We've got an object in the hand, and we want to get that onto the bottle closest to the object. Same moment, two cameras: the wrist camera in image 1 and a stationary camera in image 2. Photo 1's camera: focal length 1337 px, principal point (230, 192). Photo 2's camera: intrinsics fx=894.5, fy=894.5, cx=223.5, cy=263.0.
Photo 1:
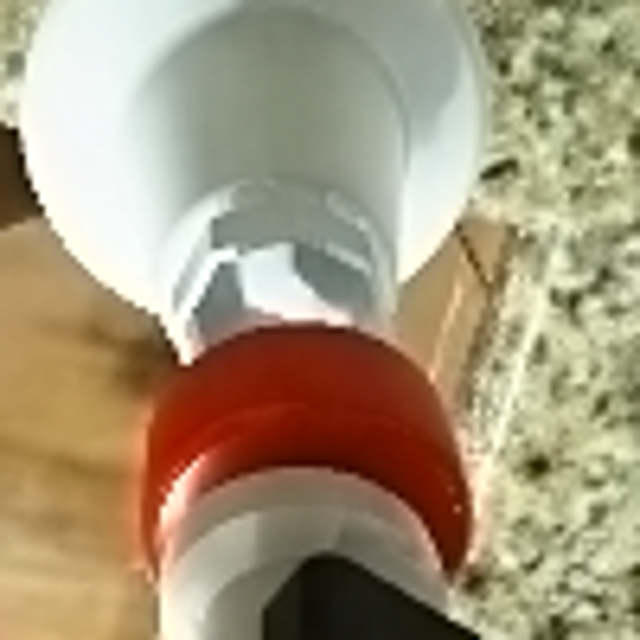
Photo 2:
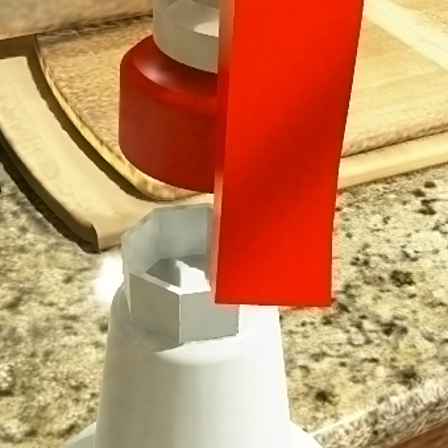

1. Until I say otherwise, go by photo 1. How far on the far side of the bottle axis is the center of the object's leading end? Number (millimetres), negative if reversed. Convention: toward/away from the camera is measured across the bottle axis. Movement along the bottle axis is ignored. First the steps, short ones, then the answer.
Photo 1: leading end at (298, 455), bottle at (285, 334)
Photo 2: leading end at (215, 142), bottle at (194, 245)
Let g be the gap along the axis, d the offset away from photo 1's camera, and s the offset to the right in photo 1
s ≈ -0.4 mm
In photo 1 it looks 13.0 mm out along the axis: 0.45 g + 0.89 d = 13.0
In photo 2 it looks 17.5 mm out along the axis: 0.79 g + 0.45 d + 0.41 s = 17.5
Solving: g = 19.7 mm, d = 4.6 mm
Final answer: 4.6
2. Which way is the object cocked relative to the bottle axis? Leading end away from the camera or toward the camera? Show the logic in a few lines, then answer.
If it were straight, the object would be seen about 32° from end-on
It's seen about 36° from end-on
Its tail end leans 36 - 32 = 4° away from the camera, so its leading end points toward the camera
Final answer: Toward
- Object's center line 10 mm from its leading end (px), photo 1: (305, 514)
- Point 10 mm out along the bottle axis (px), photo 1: (290, 373)
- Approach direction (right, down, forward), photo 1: [-0.02, -0.35, 0.94]
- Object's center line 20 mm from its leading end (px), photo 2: (226, 30)
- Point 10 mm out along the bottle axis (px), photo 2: (195, 200)
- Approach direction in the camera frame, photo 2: [-0.03, 0.78, 0.63]
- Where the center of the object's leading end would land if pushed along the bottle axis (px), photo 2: (213, 235)
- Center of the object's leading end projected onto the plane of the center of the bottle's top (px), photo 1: (287, 368)
